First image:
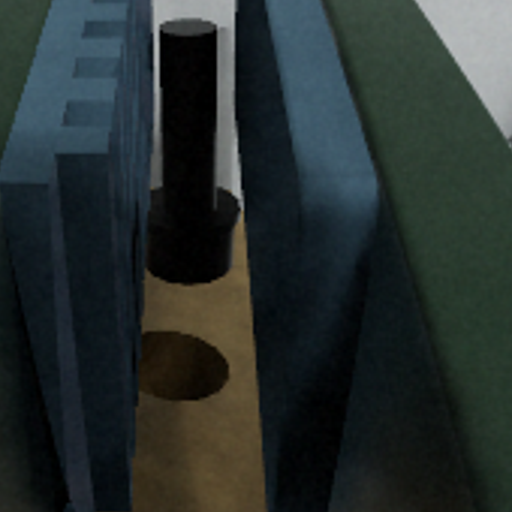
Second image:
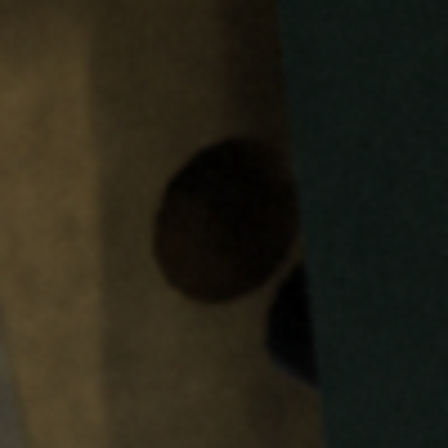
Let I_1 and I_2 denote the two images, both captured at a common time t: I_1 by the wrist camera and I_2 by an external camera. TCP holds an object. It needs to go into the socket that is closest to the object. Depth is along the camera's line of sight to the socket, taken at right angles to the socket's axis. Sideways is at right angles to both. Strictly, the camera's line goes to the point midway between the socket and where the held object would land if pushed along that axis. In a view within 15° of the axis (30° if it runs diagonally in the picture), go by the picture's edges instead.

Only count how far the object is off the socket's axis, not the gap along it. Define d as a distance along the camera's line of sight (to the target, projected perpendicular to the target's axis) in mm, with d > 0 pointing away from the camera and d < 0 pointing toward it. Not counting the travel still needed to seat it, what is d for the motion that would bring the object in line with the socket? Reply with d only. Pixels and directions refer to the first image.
-2.5
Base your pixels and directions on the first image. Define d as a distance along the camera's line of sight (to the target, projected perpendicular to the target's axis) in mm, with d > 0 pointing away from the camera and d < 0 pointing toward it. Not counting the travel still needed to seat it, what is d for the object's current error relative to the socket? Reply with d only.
2.5
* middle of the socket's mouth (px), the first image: (172, 364)
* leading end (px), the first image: (188, 261)
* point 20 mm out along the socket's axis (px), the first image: (206, 184)
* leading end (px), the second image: (316, 315)
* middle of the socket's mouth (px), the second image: (229, 220)
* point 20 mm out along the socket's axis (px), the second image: (403, 332)
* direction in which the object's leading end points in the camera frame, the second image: [-0.64, -0.23, 0.73]
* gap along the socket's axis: 10.4 mm
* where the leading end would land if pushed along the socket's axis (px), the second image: (228, 257)
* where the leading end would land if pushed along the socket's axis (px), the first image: (172, 348)
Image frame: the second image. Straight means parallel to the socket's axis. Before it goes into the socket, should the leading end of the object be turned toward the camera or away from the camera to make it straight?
away
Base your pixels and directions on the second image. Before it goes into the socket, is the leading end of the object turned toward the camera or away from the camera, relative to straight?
toward
